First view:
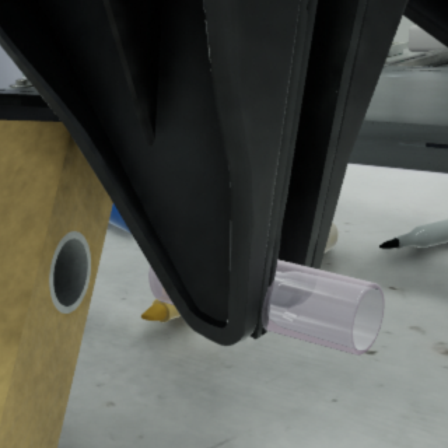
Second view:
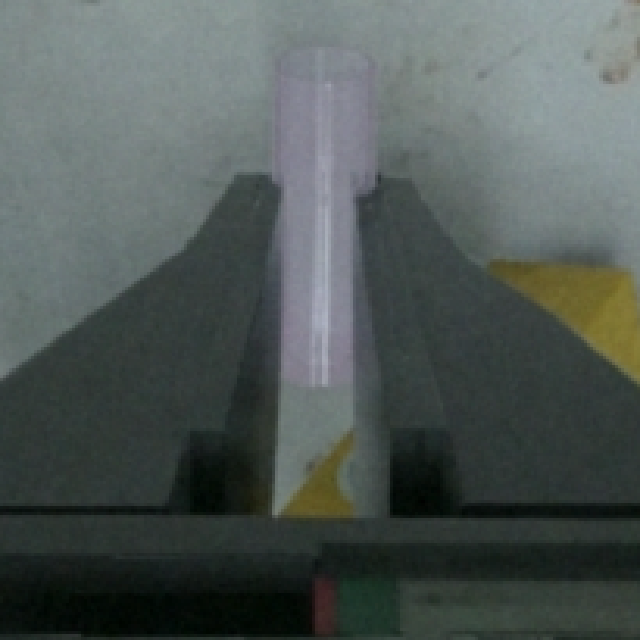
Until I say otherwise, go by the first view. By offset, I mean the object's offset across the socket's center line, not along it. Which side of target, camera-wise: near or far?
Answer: Far.
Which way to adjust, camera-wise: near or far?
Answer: Near.
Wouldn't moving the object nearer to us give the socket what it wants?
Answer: Yes
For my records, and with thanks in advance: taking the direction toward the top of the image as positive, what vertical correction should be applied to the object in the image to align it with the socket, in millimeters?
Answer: -3 mm
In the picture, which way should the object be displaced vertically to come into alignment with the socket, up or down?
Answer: Down
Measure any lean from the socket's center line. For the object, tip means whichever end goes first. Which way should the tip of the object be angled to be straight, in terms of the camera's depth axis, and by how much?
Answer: Toward the camera, 16.4°
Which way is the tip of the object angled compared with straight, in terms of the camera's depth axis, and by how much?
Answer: Away from the camera, 16.4°
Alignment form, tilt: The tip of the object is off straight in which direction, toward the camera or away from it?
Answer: The tip is off straight by 16.4° away from the camera.
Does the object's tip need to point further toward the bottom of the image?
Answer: Yes
